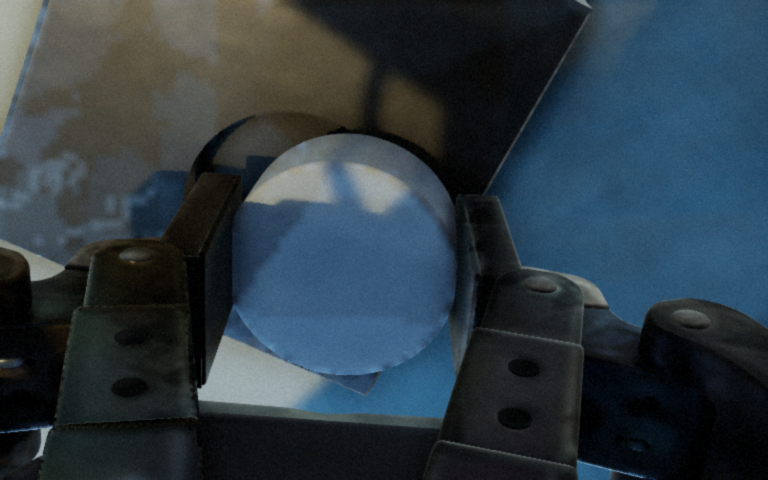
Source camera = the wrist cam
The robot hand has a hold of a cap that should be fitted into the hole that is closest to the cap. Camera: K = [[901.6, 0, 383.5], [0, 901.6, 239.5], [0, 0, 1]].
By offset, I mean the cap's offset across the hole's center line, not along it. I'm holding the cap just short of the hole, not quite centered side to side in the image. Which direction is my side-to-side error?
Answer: Rightward.

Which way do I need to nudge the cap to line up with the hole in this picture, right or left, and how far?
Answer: Left, 11.9 mm

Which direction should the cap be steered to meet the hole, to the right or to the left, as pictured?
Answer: It should be steered to the left.

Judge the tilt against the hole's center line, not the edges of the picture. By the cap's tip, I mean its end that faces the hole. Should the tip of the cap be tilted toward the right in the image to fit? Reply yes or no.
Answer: no

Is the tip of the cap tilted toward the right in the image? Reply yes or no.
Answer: yes

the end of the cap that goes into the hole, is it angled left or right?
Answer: right
